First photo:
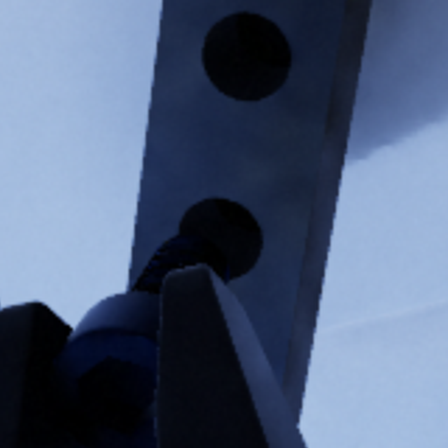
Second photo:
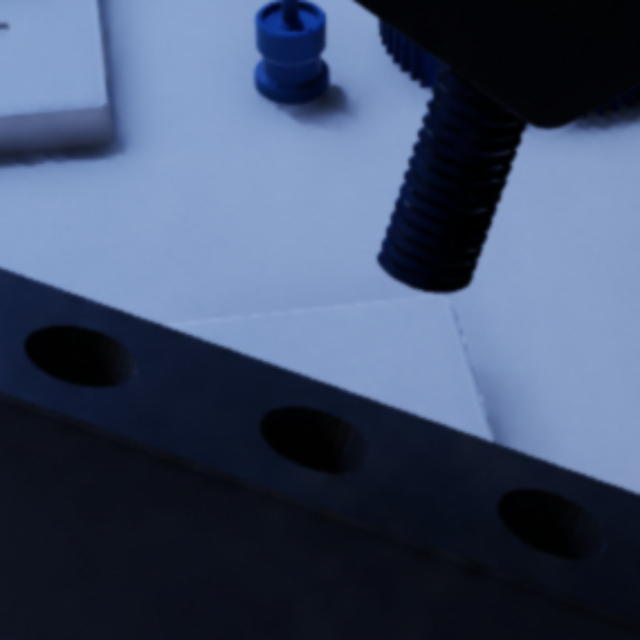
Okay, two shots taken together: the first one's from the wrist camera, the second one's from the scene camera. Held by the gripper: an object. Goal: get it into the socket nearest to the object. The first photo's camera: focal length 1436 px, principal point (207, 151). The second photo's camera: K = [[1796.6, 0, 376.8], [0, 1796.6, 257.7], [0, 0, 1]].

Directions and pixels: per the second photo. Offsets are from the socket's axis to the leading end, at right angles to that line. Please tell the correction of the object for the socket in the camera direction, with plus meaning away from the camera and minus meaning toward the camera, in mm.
+1.2 mm
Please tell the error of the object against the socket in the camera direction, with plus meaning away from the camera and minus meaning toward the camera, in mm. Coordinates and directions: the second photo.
-1.2 mm
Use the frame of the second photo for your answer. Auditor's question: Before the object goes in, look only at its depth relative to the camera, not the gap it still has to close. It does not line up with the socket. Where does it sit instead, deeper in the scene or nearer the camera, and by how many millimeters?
Nearer the camera, 1.2 mm
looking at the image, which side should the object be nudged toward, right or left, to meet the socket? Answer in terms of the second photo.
left
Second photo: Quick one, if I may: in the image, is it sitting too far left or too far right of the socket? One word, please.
right
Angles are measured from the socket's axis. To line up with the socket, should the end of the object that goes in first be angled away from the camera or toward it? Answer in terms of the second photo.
toward
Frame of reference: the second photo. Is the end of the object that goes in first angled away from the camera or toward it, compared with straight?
away
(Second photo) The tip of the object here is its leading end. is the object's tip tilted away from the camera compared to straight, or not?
yes
